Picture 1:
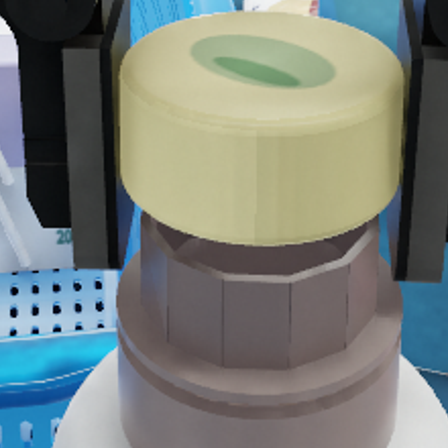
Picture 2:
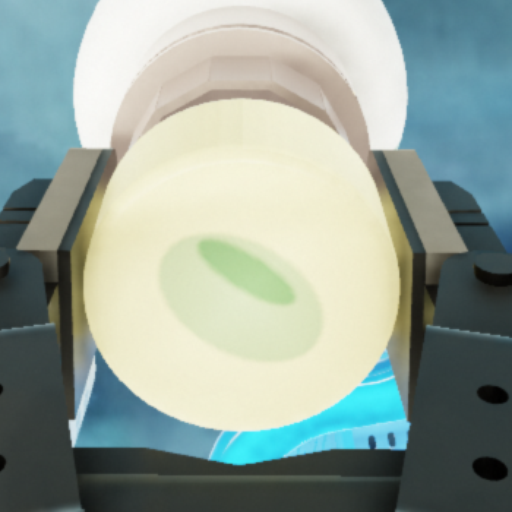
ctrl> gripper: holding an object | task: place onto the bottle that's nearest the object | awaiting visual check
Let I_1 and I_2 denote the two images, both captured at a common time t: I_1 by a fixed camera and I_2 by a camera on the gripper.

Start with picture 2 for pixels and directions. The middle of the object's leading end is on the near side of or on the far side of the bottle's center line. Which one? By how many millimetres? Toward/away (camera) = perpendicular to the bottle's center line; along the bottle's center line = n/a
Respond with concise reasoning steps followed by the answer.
Picture 2: leading end at (241, 227), bottle at (240, 192)
Picture 1: leading end at (259, 175), bottle at (259, 206)
Let g be the gap along the axis, d the offset away from picture 2's camera, and s the offset to the right in picture 2
s ≈ 0.2 mm
In picture 2 it looks 4.8 mm out along the axis: 0.37 g + 0.93 d = 4.8
In picture 1 it looks 4.4 mm out along the axis: 0.82 g + 0.57 d + 0.01 s = 4.4
Solving: g = 2.5 mm, d = 4.2 mm
So: far side, 4.2 mm

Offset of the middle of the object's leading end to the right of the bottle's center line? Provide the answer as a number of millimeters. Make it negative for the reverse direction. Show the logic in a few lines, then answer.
Leading end at (241, 227), bottle at (240, 192)
Gap along the axis ≈ 2.5 mm
Pushed straight on, it lands at (241, 220)
Its miss has a component of 1.2 px right
Scale that way ≈ 6.88 px/mm
Offset = 1.2 / 6.88 = 0.2 mm
So: 0.2

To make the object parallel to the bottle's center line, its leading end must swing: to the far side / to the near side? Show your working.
If it were straight, the object would be seen about 24° from end-on
It's seen about 29° from end-on
Its rear end leans 29 - 24 = 5° to the far side, so its leading end points to the near side
So: far side
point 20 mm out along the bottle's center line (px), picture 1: (261, 83)
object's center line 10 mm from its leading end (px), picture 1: (260, 112)
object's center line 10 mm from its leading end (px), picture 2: (241, 264)
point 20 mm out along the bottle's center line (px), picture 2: (240, 254)
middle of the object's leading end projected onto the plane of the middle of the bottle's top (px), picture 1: (259, 190)
